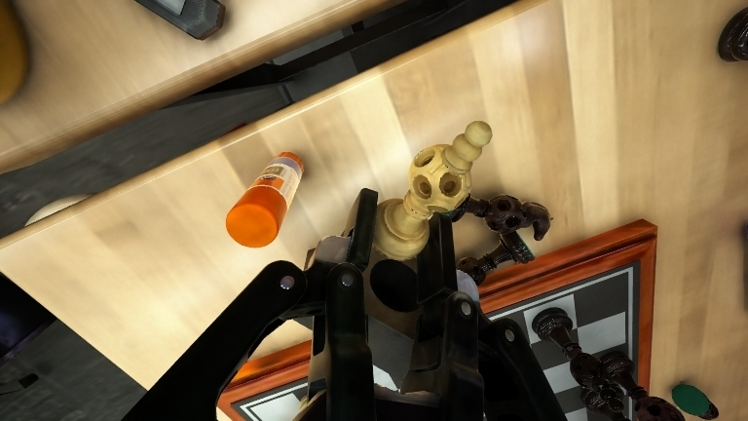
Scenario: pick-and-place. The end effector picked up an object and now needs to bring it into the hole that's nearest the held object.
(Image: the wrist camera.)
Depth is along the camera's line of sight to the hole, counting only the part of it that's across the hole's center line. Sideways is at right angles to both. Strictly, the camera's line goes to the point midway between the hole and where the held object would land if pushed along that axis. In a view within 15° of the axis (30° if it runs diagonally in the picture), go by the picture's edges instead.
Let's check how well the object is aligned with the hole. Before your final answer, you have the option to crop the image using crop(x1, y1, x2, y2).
crop(230, 0, 640, 410)
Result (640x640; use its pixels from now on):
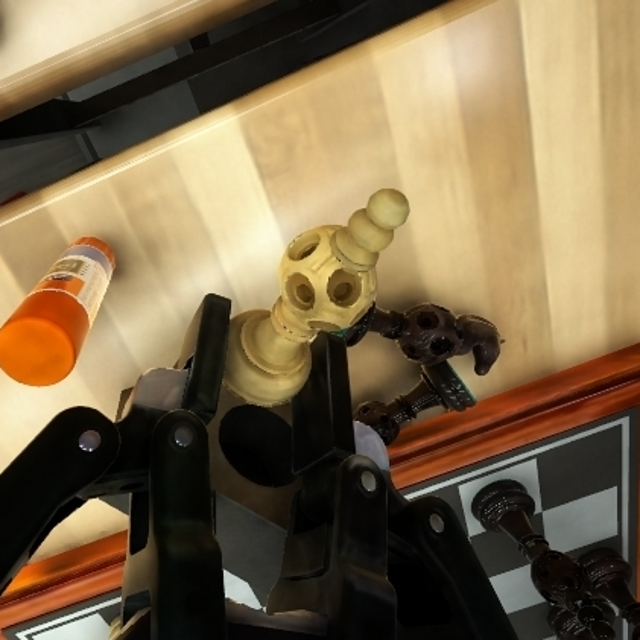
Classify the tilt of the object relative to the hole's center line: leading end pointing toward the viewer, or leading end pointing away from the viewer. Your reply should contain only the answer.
Away
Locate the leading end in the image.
(258, 361)
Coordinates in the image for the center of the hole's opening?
(261, 443)
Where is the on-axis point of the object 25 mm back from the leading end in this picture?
(293, 316)
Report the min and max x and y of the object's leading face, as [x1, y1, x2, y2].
[210, 318, 303, 408]
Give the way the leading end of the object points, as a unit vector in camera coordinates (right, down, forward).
[-0.30, 0.50, 0.81]
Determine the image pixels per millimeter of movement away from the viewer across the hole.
2.2
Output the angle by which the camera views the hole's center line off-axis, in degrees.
44
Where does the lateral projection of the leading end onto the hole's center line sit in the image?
(301, 389)
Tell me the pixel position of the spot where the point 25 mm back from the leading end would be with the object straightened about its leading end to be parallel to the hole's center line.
(297, 297)
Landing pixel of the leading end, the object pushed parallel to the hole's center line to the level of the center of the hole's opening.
(223, 416)
